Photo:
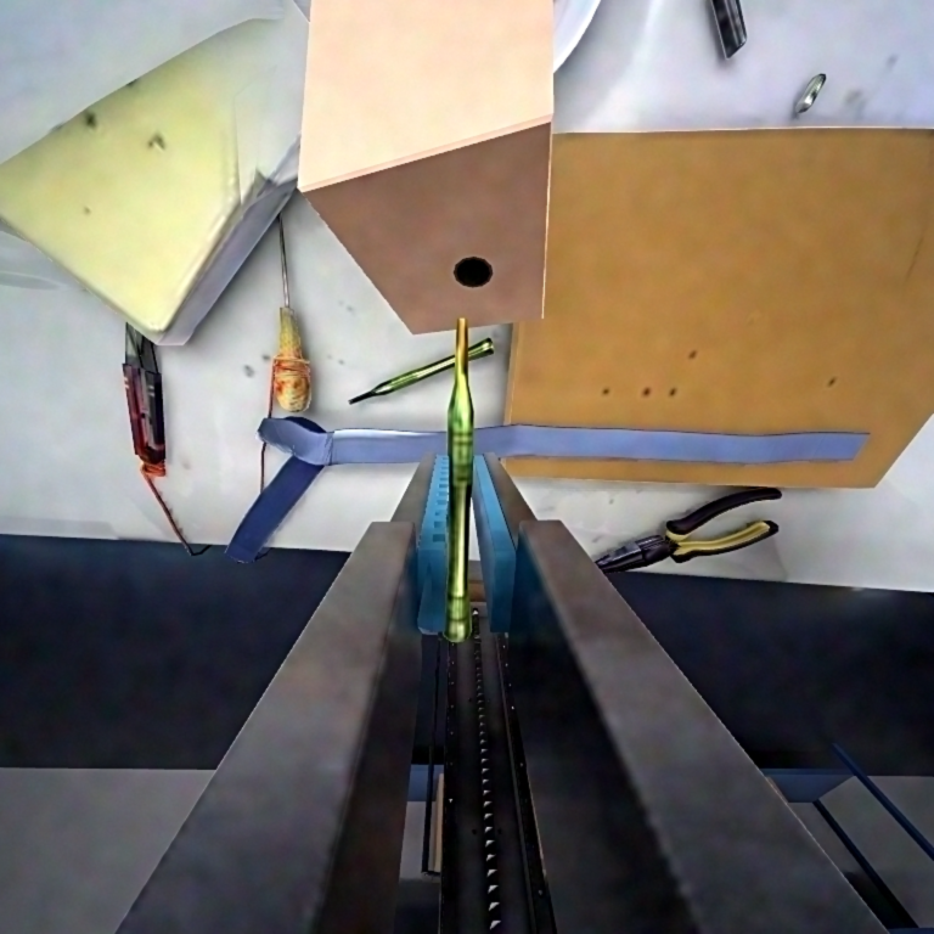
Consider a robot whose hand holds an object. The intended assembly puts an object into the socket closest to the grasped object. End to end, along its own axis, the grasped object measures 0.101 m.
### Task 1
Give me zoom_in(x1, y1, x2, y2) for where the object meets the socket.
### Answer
zoom_in(310, 220, 530, 440)
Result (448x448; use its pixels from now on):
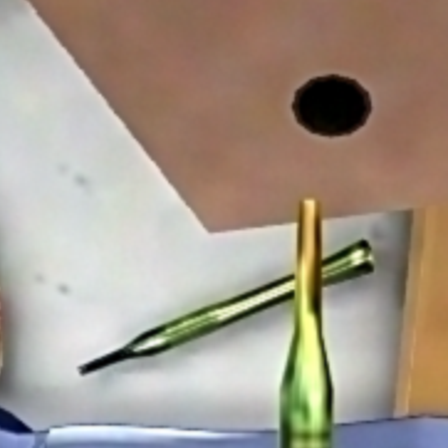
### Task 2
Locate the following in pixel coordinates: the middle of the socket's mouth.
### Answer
(331, 108)
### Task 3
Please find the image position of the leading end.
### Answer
(309, 203)
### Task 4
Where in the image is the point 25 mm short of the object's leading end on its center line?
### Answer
(306, 389)
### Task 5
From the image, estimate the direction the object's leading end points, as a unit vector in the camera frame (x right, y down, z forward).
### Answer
[0.02, -0.98, -0.20]
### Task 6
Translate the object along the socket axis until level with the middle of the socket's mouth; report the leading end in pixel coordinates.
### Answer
(312, 105)
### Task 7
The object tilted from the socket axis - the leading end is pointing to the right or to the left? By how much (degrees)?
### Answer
0°
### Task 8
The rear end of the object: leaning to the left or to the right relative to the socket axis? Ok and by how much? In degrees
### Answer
0°
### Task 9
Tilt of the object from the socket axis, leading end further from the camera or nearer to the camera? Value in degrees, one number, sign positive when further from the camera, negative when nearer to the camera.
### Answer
-16
